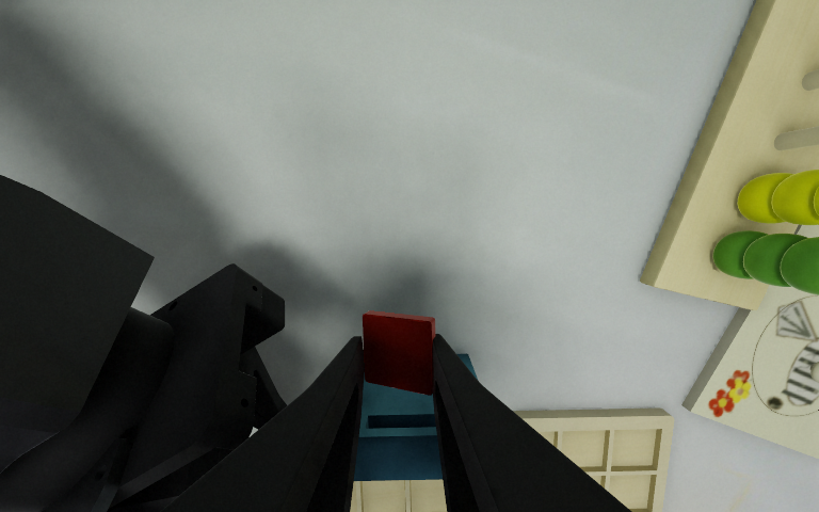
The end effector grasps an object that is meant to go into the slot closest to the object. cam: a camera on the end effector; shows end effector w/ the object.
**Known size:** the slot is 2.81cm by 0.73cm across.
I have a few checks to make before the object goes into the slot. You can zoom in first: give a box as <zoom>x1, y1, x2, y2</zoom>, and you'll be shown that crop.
<zoom>270, 262, 520, 512</zoom>
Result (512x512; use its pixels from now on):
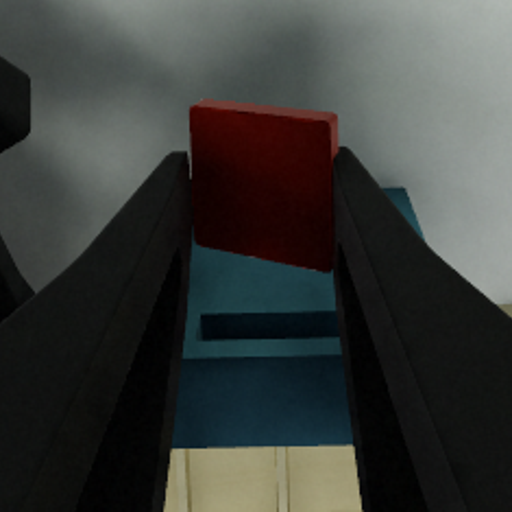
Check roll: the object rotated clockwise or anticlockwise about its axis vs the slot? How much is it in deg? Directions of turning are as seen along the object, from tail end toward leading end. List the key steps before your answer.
Across its leading end, its midline runs from (199, 239) to (335, 268)
Matched to the slot, that would run from (190, 254) to (339, 252)
So it's rolled about 21° clockwise
So: 21° clockwise
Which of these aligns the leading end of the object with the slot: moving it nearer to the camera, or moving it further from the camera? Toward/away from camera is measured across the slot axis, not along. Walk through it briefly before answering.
Leading end at (264, 253), slot at (270, 325)
Gap along the axis ≈ 22.2 mm
Pushed straight in, it lands at (269, 370)
Its miss has a component of 44.5 px nearer to the camera
Scale that way ≈ 4.0 px/mm
Offset = 44.5 / 4.0 = 11.1 mm
So: Further
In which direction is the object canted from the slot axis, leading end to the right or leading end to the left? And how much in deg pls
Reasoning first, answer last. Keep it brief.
Leading end at (264, 253)
20 mm back along its center line: (261, 139)
If it were straight, that would be at (260, 141)
The difference has a component of 1.5 px to the right
At about 6.07 px/mm, that's 1.5 / 6.07 = 0.2 mm
Its tail end leans asin(0.2 / 20) = 1° that way, so its leading end points to the left
So: 1° left
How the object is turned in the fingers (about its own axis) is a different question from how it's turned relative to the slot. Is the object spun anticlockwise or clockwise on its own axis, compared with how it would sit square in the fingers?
Clockwise
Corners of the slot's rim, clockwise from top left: (200, 314), (341, 310), (344, 337), (194, 340)
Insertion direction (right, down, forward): [0.03, 0.99, 0.16]
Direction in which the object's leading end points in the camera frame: [0.02, 0.99, 0.13]
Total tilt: 2°
